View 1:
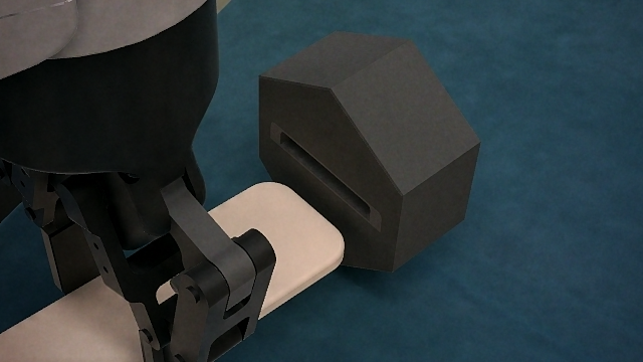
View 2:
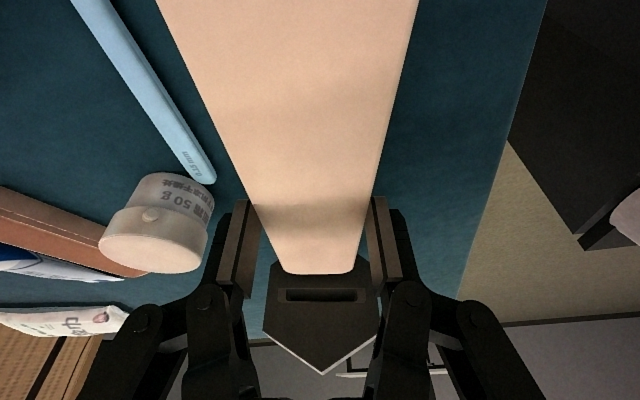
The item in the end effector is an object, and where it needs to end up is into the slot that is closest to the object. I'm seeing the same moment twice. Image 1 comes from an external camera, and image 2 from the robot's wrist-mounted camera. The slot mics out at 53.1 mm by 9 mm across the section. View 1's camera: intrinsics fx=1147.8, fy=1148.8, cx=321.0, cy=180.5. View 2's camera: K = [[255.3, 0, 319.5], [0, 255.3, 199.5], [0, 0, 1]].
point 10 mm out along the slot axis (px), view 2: x=321, y=291
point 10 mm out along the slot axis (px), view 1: x=305, y=186
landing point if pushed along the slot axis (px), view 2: x=318, y=273
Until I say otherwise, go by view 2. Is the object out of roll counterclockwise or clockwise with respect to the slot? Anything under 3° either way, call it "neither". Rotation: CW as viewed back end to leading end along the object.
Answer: neither
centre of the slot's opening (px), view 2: x=321, y=295
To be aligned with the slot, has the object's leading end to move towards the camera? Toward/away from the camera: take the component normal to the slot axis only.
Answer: yes
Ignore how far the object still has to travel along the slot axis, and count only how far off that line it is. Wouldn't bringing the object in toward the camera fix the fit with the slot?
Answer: Yes
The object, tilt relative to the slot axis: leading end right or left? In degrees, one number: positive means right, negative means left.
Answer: +1
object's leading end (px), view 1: x=314, y=212
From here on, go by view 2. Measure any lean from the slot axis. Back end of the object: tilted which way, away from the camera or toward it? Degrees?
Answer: Toward the camera, 4°
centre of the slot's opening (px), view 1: x=324, y=174
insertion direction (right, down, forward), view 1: [0.74, -0.49, 0.46]
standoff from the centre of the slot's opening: 6.4 mm
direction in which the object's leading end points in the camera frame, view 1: [0.73, -0.44, 0.51]
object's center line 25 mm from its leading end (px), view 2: x=317, y=258
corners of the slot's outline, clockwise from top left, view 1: x=280, y=129, x=371, y=206, x=369, y=221, x=280, y=144
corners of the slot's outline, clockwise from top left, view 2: x=286, y=289, x=357, y=289, x=358, y=301, x=285, y=301
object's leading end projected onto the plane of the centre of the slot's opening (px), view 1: x=325, y=204
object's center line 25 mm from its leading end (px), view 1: x=267, y=241
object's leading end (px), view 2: x=318, y=270
